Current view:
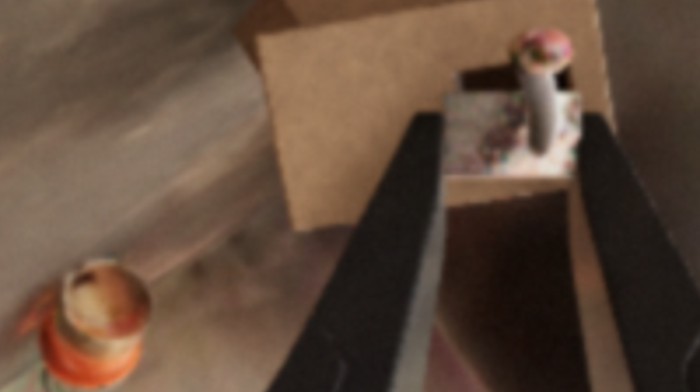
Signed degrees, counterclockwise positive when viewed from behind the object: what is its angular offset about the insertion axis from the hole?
-10

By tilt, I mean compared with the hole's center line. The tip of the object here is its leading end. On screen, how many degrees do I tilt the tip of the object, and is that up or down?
13°, up

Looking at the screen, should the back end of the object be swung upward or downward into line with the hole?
downward

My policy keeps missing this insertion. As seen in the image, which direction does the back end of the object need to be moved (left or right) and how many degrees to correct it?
Left, 3 degrees

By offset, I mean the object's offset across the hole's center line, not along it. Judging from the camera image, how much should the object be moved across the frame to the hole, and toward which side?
1 mm toward the right

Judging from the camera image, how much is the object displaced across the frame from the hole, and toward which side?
1 mm toward the left

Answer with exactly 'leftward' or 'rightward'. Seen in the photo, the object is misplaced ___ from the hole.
leftward

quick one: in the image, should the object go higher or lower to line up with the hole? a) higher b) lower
a

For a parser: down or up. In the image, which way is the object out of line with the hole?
down

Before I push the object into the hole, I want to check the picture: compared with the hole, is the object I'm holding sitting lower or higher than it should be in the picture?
lower
